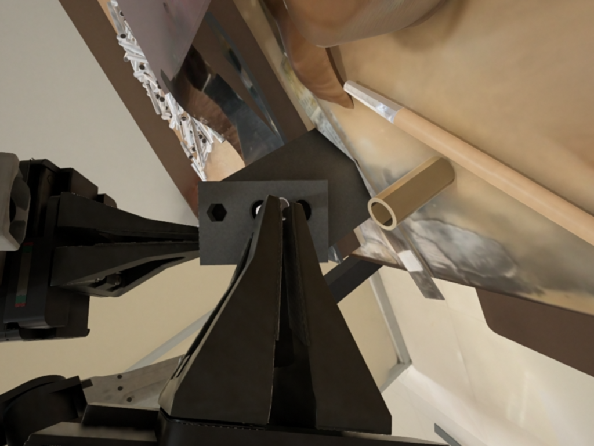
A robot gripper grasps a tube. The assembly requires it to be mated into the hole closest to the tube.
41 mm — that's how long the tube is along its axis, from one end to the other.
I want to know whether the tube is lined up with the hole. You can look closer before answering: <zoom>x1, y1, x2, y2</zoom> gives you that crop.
<zoom>200, 160, 300, 260</zoom>
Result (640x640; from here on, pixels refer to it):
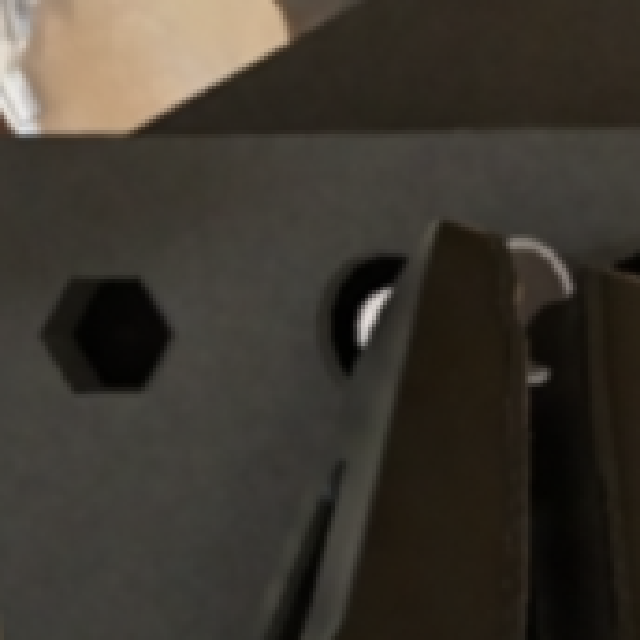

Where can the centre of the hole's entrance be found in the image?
(384, 331)

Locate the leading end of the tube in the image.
(388, 332)

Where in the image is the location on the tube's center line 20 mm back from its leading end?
(446, 323)

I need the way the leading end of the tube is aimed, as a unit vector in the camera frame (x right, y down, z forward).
[-0.30, 0.00, 0.95]

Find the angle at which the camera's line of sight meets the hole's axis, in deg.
4

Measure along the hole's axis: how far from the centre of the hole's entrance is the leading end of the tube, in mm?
Unclear from nearly end-on: about 0 to 5 mm. A look from the side would settle it.

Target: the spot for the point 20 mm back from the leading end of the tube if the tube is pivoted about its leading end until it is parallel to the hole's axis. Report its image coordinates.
(370, 335)

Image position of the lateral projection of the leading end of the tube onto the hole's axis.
(383, 331)

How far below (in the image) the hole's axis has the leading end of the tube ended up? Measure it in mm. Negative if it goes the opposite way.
+0.1

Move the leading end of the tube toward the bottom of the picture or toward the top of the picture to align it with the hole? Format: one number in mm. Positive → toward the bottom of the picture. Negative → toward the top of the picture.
-0.1

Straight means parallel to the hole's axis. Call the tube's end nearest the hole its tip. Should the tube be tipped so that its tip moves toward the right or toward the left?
Its tip should move toward the right.

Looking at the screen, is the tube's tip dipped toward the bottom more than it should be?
Yes

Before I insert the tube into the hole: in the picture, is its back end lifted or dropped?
Lifted

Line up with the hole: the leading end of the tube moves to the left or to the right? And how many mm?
0.4 mm left
